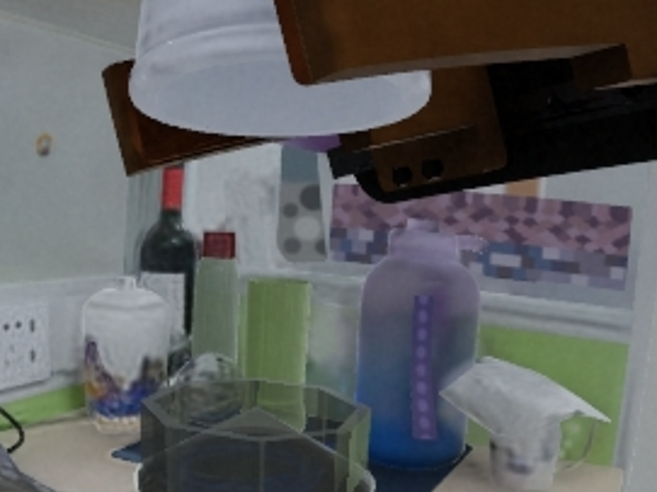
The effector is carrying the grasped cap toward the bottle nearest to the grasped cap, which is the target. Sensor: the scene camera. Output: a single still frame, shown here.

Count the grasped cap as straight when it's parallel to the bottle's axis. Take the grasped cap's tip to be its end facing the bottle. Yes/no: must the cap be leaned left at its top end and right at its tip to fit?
no
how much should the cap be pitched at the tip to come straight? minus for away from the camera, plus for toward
-8°
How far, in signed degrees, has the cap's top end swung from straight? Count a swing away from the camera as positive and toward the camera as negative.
+8°
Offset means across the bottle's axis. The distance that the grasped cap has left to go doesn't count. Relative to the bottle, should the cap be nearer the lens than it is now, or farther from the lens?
Farther
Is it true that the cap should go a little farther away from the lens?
Yes
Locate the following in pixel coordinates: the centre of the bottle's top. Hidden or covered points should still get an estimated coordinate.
(257, 404)
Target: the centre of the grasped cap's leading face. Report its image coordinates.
(279, 102)
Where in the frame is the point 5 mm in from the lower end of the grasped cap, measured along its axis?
(281, 57)
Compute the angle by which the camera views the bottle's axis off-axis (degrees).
75
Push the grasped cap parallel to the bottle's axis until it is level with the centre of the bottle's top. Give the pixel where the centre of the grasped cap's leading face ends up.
(260, 408)
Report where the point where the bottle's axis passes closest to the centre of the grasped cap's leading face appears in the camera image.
(276, 105)
